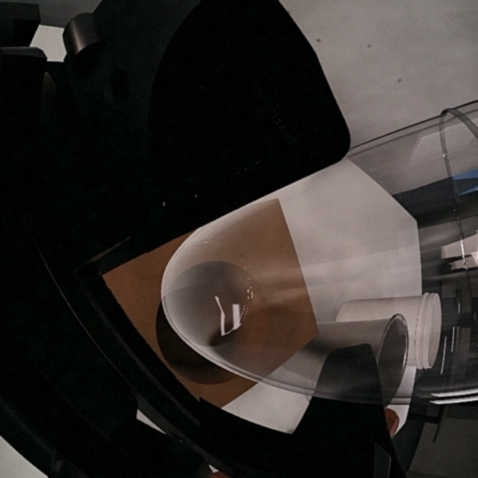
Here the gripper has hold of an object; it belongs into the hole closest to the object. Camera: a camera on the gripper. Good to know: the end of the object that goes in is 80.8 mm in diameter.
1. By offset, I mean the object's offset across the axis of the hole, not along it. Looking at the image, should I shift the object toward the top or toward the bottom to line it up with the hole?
Shift it toward the bottom of the image.
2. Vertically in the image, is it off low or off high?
High
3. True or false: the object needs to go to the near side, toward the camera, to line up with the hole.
False
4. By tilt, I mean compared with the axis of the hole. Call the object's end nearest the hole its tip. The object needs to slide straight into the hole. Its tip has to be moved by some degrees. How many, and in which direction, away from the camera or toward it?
8.3 degrees, away from the camera.
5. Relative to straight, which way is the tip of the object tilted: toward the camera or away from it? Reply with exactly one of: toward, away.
toward
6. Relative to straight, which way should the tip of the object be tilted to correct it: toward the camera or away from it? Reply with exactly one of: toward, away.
away
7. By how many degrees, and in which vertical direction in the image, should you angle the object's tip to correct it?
5.9° up
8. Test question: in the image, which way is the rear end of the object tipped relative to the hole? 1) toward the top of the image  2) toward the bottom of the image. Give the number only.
1
